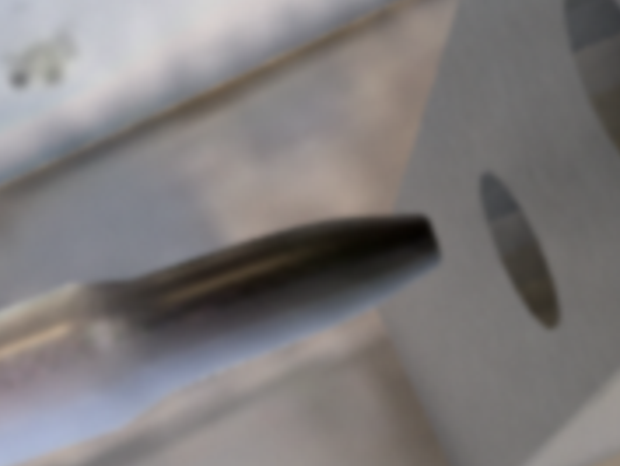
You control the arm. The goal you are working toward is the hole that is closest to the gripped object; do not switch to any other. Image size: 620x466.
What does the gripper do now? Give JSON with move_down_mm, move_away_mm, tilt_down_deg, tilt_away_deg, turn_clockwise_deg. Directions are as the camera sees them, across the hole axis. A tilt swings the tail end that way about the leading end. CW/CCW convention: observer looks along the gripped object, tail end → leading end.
{"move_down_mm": 2.8, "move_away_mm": -2.3, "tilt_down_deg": 3, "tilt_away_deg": -4, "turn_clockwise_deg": 0}
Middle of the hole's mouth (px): (518, 250)
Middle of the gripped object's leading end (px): (436, 237)
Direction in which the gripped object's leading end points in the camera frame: [0.94, -0.33, -0.02]
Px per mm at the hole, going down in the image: 15.5
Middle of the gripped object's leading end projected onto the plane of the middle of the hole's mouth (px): (492, 214)
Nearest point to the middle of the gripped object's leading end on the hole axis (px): (460, 274)
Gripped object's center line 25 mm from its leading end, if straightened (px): (90, 381)
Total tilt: 5°
